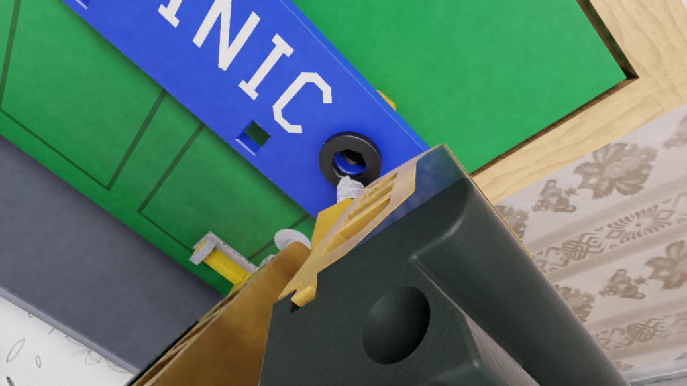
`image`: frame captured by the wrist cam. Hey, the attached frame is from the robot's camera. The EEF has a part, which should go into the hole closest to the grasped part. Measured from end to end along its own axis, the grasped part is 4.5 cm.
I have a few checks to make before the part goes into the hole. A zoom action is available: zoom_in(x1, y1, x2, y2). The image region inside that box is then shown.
zoom_in(290, 130, 390, 230)
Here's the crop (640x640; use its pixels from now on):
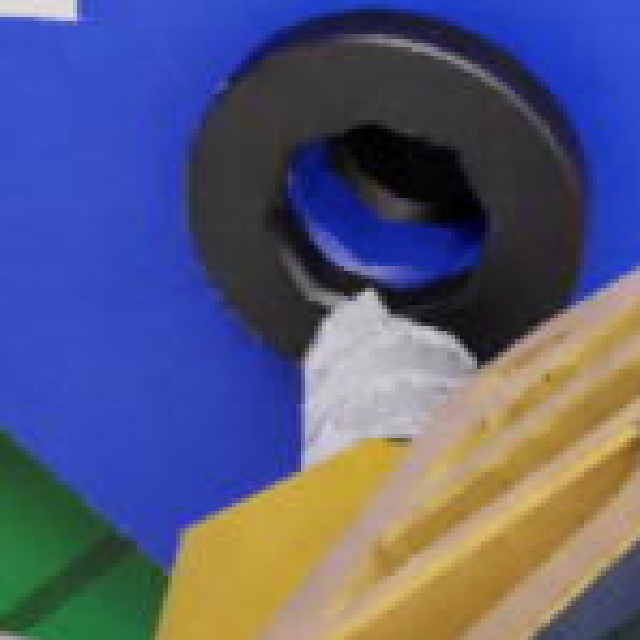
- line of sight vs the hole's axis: 33°

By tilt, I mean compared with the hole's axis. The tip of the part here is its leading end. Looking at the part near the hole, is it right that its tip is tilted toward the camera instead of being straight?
No
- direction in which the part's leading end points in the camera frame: [-0.01, -0.53, 0.85]

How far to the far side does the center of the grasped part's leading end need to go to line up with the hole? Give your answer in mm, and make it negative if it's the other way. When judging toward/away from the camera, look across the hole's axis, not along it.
-7

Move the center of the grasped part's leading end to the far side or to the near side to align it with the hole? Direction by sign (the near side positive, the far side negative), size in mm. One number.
7
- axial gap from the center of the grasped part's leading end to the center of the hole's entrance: 2 mm
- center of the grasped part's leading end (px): [388, 358]
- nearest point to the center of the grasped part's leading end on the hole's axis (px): [370, 246]

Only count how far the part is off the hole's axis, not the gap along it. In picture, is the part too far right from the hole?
Yes

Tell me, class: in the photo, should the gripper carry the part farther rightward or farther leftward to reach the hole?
It should carry it farther leftward.
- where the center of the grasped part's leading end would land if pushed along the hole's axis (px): [396, 337]
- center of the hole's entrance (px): [379, 225]
